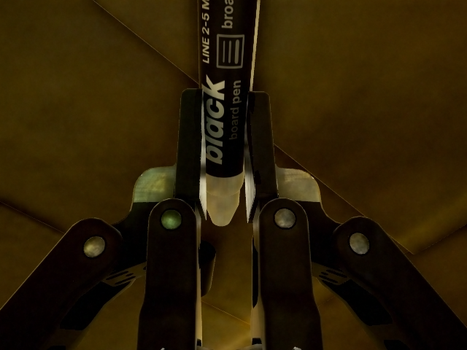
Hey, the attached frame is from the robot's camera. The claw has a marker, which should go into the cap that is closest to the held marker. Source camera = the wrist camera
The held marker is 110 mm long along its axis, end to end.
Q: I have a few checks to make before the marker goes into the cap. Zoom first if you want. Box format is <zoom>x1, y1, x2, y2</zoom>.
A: <zoom>100, 120, 280, 300</zoom>
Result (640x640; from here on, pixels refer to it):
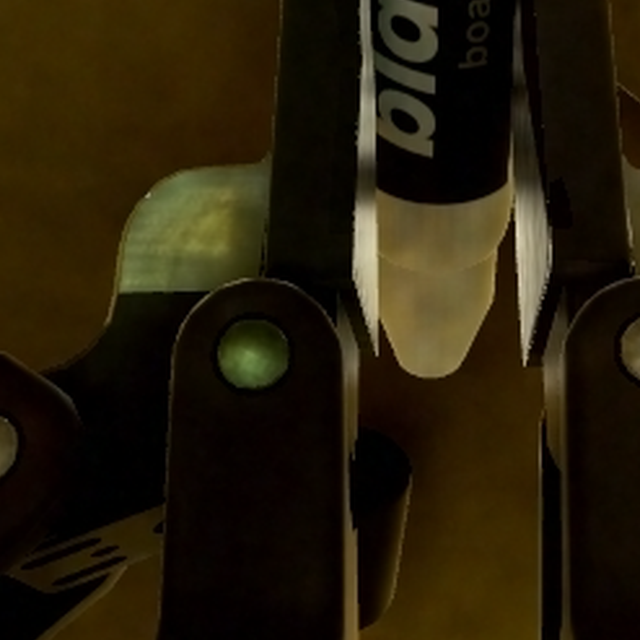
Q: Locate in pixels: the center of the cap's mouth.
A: [357, 466]
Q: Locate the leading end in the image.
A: [430, 355]
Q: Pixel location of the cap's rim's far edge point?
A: [367, 429]
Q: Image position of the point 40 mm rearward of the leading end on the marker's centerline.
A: [440, 65]
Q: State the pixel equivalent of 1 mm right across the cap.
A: 7.4
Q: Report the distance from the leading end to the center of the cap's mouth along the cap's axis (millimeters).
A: 25 mm
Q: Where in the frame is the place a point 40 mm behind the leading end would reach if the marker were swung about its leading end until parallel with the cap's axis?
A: [507, 66]
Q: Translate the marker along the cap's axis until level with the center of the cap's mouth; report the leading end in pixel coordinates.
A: [392, 497]
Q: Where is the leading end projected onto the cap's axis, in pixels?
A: [391, 325]
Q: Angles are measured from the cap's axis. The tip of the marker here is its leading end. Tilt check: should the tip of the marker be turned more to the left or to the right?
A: left
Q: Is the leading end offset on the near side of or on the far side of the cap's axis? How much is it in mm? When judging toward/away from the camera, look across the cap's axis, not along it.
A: near side, 4 mm
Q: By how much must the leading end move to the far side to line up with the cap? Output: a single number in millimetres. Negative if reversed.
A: 4
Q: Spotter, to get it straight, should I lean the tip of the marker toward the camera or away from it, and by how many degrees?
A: Toward the camera, 3°
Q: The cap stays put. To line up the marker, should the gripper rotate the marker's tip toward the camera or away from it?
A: Rotate the tip 3° toward the camera.
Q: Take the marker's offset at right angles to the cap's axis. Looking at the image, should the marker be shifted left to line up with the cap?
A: Yes
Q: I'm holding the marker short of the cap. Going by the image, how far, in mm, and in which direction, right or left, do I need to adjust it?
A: 6 mm, left
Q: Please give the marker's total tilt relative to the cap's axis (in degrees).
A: 10°
